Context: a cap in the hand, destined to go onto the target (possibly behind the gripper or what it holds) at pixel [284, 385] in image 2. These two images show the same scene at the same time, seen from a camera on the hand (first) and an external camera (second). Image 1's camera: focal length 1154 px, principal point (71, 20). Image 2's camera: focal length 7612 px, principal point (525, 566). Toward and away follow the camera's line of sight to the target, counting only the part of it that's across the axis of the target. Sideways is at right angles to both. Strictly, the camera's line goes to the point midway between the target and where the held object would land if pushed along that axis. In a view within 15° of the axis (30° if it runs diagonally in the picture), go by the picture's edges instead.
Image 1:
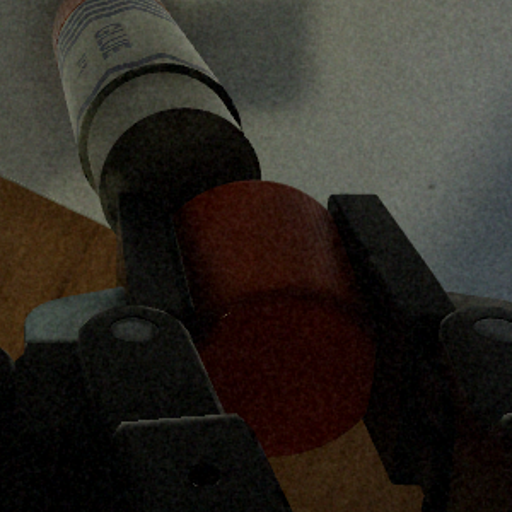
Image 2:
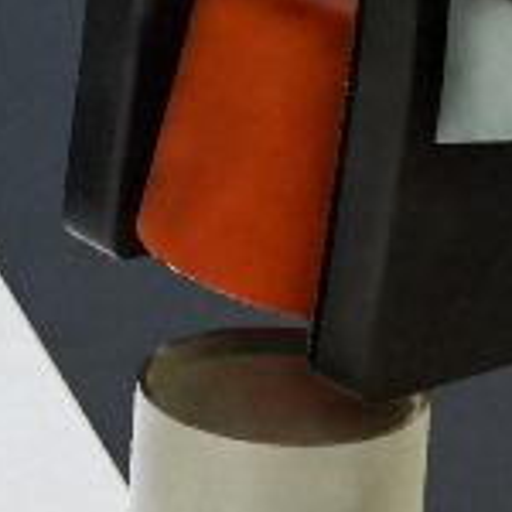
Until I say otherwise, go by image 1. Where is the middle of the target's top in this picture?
(180, 186)
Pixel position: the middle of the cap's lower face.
(247, 260)
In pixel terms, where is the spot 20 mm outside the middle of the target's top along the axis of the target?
(206, 242)
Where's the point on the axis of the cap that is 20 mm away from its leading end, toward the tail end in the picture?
(273, 355)
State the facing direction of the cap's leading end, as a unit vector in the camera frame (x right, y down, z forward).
[-0.02, -0.41, 0.91]
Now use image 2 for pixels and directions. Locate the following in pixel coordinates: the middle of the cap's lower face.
(297, 268)
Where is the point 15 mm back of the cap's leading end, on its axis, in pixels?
(342, 95)
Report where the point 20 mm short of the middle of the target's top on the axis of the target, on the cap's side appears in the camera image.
(300, 153)
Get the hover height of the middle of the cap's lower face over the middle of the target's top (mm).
5 mm
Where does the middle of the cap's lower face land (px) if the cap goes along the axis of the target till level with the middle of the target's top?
(293, 320)
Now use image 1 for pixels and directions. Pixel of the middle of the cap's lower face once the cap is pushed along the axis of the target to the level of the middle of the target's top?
(240, 247)
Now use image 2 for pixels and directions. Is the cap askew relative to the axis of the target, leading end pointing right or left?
left
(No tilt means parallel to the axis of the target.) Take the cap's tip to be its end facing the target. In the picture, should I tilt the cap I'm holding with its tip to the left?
No
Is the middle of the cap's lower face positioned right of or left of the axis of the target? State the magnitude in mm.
0 mm
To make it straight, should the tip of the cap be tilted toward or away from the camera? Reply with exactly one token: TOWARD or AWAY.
AWAY
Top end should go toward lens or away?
toward
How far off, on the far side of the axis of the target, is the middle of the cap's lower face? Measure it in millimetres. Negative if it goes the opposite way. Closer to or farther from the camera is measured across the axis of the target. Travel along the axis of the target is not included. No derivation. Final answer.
+13
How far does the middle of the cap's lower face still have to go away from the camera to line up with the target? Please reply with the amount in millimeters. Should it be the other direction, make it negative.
-13
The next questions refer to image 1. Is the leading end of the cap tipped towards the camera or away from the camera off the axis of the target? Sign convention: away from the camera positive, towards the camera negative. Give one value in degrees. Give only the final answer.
-9
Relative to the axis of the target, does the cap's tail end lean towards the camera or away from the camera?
away
